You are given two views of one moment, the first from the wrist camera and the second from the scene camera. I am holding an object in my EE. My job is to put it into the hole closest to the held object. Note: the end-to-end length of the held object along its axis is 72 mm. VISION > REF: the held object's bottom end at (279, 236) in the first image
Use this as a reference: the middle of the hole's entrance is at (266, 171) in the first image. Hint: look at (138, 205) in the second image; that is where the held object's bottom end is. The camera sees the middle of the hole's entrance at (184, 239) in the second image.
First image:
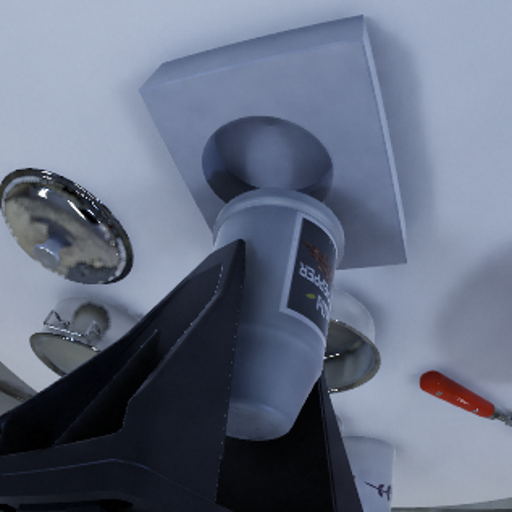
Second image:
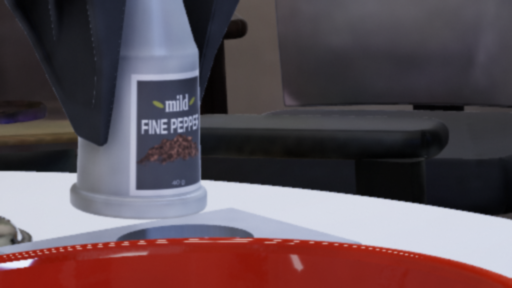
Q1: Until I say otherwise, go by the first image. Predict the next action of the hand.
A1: Swing the object's tail end 4° further from the camera, pivoting on its leading end. Move the object 10.7 mm to the left and 15.4 mm nearer to the camera. Then push it straight in.
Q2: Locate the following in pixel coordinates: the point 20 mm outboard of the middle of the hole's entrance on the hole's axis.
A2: (254, 209)
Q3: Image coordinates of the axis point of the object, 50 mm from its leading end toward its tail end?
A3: (252, 354)
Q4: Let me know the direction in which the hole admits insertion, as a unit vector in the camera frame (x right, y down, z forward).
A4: [0.16, -0.63, 0.76]
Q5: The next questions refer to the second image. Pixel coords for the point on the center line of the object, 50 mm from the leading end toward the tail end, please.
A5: (141, 56)
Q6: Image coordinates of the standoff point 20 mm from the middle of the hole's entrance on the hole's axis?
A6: (182, 181)
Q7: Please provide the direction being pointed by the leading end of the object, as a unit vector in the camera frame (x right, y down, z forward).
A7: [-0.03, 0.99, 0.17]
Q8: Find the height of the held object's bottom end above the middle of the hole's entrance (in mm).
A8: 14.7 mm
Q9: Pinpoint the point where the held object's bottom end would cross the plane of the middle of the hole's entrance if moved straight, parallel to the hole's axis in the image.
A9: (140, 248)
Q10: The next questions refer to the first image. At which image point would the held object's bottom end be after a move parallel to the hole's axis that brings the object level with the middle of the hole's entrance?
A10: (285, 209)
